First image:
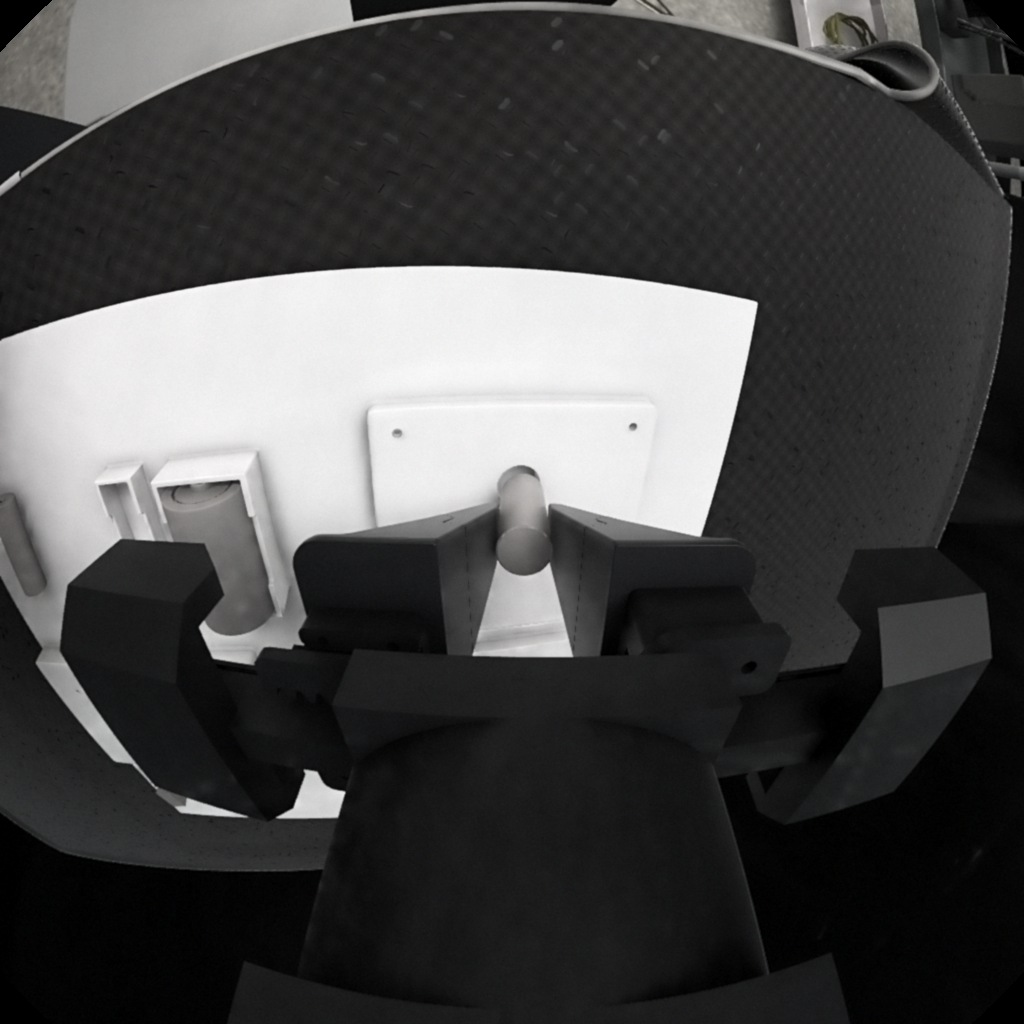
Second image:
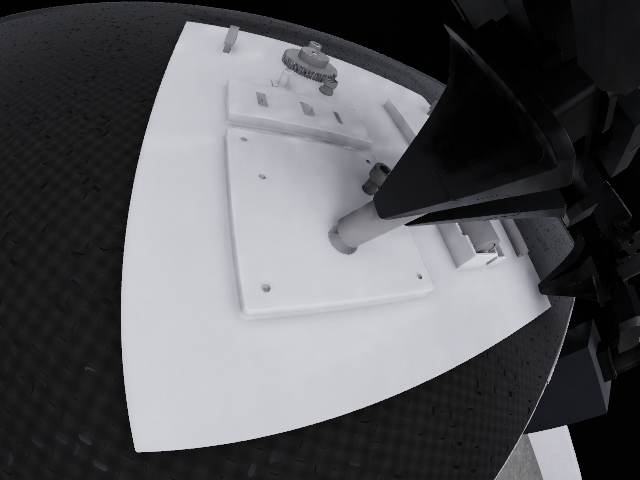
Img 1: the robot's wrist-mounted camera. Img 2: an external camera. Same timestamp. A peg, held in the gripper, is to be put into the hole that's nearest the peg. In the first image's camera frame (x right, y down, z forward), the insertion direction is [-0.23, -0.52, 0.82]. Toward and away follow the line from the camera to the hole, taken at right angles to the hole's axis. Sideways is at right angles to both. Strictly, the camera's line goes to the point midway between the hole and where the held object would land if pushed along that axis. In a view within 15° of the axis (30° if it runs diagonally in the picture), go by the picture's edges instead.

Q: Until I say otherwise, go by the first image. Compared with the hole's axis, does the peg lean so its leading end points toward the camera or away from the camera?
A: away

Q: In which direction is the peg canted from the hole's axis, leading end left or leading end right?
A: right

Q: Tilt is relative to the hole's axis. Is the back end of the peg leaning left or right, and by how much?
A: Left, 8°
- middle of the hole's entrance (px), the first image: (518, 485)
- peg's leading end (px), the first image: (522, 493)
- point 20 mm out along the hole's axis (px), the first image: (532, 512)
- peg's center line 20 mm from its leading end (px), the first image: (523, 513)
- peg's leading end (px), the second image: (348, 232)
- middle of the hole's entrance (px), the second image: (343, 239)
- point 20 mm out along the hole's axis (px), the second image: (364, 216)
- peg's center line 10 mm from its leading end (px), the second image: (363, 224)
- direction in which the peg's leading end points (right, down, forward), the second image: [-0.66, 0.36, 0.66]
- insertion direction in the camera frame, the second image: [-0.43, 0.52, 0.73]
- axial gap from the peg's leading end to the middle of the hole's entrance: 5 mm
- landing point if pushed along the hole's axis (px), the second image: (342, 238)
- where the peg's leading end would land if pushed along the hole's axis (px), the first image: (519, 486)
